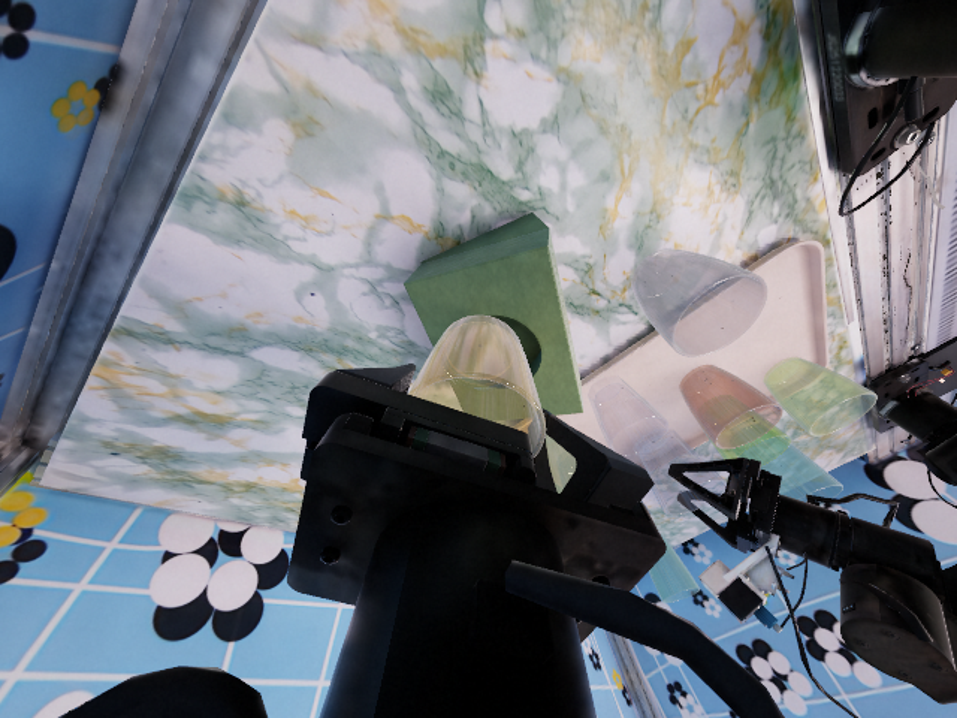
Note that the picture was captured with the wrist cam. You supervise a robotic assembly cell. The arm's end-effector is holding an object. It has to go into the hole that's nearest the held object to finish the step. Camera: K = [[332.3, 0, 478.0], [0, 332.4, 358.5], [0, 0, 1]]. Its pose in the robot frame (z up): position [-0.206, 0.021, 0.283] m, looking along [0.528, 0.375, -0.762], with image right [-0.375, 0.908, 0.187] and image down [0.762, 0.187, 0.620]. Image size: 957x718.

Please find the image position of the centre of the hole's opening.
(496, 354)
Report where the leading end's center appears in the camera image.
(480, 349)
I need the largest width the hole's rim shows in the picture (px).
89
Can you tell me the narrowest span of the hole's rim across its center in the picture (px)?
72
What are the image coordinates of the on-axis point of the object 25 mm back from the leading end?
(478, 370)
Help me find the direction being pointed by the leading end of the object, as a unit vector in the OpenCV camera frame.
[0.06, -0.56, 0.82]
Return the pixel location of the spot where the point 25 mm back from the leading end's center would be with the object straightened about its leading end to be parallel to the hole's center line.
(473, 371)
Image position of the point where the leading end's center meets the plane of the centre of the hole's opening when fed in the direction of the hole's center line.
(483, 339)
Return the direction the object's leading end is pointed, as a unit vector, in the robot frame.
[-0.02, 0.26, -0.97]
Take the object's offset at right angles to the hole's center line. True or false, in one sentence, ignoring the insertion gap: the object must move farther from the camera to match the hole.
True, it must move farther from the camera.
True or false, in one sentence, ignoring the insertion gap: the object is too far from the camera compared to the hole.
False, it is not too far from the camera.
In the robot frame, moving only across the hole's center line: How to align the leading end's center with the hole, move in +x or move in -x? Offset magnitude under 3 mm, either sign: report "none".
+x
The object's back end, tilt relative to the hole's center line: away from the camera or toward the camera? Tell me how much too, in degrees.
3.6 degrees toward
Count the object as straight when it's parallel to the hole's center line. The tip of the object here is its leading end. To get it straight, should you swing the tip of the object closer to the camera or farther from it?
closer
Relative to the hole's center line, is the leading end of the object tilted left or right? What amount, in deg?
6.9 degrees left
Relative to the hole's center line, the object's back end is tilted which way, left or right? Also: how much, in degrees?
6.9 degrees right
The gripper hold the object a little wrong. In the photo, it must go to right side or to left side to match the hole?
Right side
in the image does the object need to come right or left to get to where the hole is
right
